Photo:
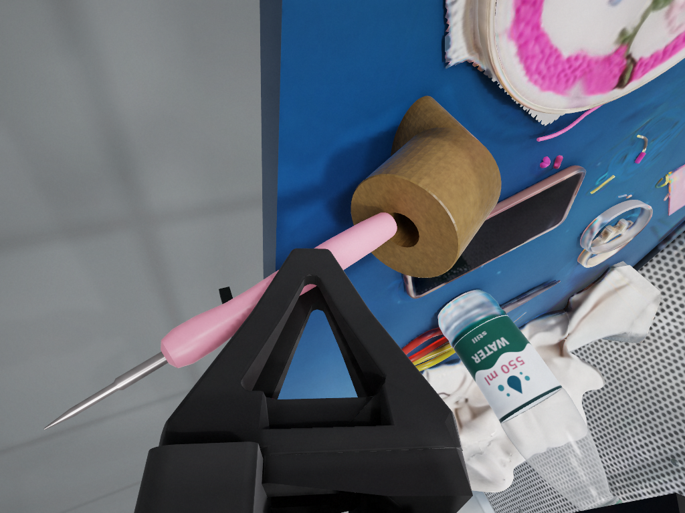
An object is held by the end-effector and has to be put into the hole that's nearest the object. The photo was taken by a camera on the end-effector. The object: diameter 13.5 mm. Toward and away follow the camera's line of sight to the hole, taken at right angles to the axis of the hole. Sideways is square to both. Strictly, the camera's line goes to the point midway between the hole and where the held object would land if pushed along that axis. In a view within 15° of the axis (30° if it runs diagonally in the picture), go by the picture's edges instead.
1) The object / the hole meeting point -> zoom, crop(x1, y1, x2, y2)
crop(300, 150, 440, 290)
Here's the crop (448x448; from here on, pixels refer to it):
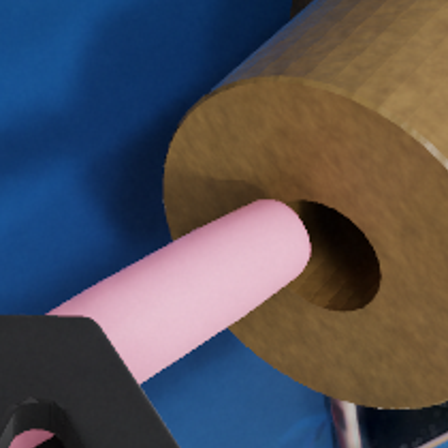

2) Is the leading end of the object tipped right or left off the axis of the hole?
Right

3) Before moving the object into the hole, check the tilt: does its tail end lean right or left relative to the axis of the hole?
Left

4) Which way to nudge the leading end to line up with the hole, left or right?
Right

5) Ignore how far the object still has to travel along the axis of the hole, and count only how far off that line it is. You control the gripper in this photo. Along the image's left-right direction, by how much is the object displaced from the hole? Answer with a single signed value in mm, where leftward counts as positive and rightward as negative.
+6.0 mm

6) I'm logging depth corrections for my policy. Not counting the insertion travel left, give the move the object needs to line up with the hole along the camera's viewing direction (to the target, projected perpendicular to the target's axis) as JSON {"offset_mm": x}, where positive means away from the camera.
{"offset_mm": 1.6}

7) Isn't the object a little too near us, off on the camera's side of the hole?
Yes

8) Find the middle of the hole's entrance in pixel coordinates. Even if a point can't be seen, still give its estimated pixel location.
(321, 257)

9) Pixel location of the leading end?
(282, 234)

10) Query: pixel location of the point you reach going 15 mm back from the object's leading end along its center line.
(202, 283)

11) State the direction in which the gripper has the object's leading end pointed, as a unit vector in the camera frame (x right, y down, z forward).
[0.76, -0.46, 0.46]

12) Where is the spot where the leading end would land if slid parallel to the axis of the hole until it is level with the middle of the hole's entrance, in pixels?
(294, 222)

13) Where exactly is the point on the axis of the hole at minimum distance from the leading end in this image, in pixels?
(309, 270)
